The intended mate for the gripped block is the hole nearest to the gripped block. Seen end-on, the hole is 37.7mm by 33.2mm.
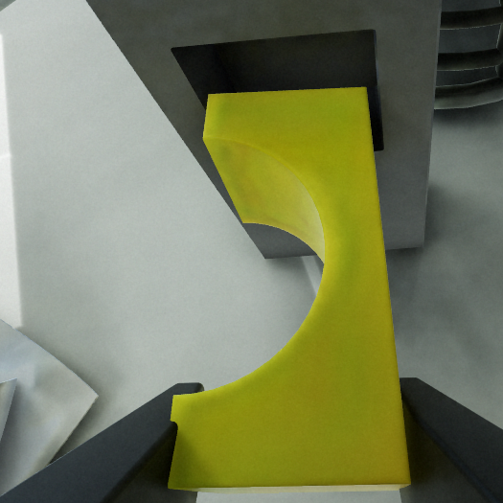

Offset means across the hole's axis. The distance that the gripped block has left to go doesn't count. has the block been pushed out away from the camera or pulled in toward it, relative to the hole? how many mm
pushed out away from the camera, 9.5 mm
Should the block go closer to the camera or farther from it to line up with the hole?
Closer
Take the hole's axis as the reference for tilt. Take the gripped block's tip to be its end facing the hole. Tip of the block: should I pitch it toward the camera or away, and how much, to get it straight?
Toward, 3°
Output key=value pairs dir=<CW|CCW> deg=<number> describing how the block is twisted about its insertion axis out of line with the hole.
dir=CW deg=4
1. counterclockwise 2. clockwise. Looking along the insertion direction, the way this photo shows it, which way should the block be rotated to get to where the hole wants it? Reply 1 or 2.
1
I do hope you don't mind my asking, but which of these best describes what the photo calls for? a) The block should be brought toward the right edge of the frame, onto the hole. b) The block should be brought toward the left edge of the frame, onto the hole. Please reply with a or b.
b
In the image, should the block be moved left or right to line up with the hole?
Left
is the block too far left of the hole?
no
